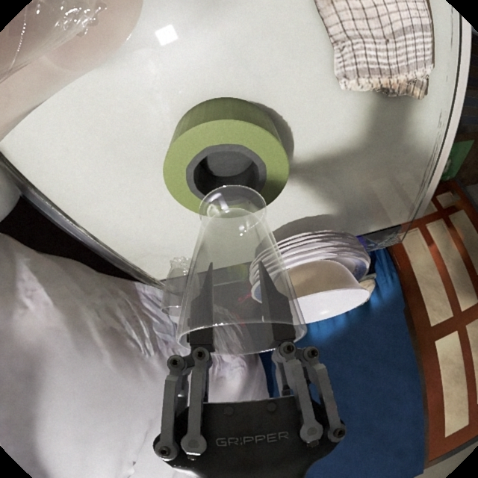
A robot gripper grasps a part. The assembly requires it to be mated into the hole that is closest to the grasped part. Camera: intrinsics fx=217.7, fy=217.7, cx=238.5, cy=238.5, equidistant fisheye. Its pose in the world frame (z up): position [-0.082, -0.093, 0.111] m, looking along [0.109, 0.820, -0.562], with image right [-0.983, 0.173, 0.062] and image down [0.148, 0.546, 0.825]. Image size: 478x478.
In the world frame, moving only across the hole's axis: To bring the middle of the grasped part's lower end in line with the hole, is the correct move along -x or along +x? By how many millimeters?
+x, 2.4 mm

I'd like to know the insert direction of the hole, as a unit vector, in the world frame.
[0.00, 0.00, -1.00]

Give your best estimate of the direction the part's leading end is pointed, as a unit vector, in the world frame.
[0.02, 0.11, -0.99]

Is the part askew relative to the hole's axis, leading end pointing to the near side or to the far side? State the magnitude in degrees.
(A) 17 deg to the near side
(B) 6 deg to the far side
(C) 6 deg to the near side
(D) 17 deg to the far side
B

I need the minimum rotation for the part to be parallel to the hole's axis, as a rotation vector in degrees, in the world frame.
[-6, 1, 0]

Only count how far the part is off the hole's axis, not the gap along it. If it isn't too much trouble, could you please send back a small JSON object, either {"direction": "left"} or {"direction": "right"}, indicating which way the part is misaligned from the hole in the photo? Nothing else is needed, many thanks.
{"direction": "right"}

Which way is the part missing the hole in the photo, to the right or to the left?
It's missing it to the right.

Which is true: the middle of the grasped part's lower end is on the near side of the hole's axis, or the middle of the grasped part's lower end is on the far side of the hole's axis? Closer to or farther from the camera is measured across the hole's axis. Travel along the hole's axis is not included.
far side

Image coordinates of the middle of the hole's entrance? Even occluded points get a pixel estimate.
(226, 178)

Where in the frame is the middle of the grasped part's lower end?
(232, 211)

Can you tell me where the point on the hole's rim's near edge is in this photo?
(224, 150)

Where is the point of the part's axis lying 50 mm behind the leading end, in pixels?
(236, 259)

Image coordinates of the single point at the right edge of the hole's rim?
(259, 176)

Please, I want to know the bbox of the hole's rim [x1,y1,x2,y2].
[193, 150, 259, 201]

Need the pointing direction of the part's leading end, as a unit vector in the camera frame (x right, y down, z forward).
[-0.07, -0.76, 0.65]

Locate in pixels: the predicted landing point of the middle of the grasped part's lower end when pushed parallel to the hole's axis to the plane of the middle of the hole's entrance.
(231, 186)
